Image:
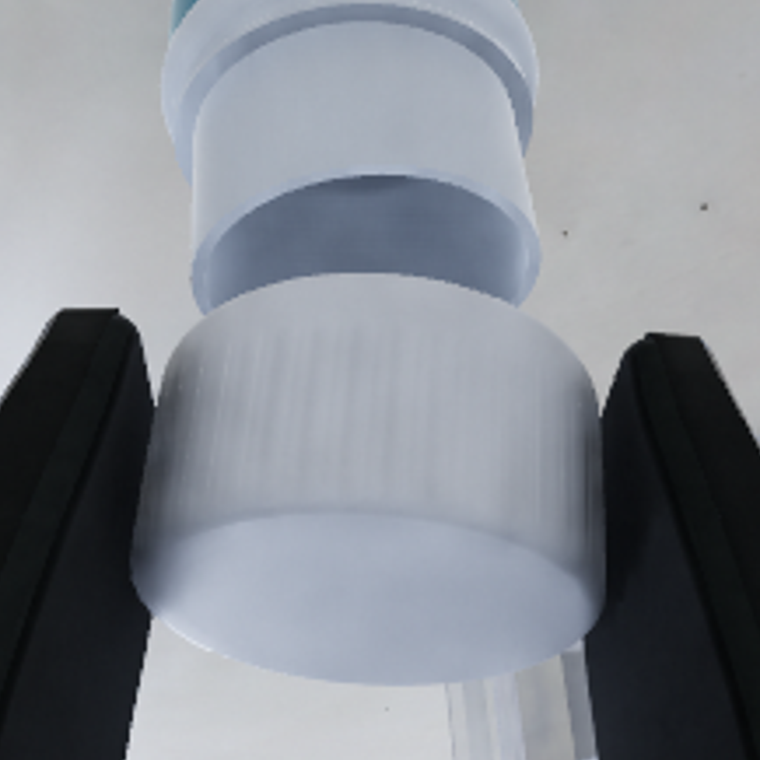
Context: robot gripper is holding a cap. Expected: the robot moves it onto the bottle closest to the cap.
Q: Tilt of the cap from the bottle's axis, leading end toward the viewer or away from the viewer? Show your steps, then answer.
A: Leading end at x=379, y=410
10 mm back along its center line: x=371, y=519
If it were straight, that would be at x=390, y=523
The difference has a component of 4.3 px toward the viewer
At about 4.85 px/mm, that's 4.3 / 4.85 = 0.9 mm
Its back end leans asin(0.9 / 10) = 5° that way, so its leading end points away from the viewer
So: Away
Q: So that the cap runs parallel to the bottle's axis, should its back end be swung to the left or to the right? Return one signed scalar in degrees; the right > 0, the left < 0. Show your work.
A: Leading end at x=379, y=410
10 mm back along its center line: x=371, y=519
If it were straight, that would be at x=390, y=523
The difference has a component of 17.9 px to the left
At about 12.87 px/mm, that's 17.9 / 12.87 = 1.4 mm
Its back end leans asin(1.4 / 10) = 8° that way, so its leading end points to the right
So: +8
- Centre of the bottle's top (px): x=367, y=279
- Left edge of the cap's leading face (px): x=167, y=405
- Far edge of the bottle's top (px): x=375, y=368
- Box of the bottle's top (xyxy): [191, 164, 541, 368]
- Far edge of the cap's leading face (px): x=386, y=511
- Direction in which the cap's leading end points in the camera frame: [0.04, -0.84, 0.54]
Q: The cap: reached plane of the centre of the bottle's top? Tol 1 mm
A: No
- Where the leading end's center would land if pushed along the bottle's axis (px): x=367, y=282
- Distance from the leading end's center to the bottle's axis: 0.4 mm
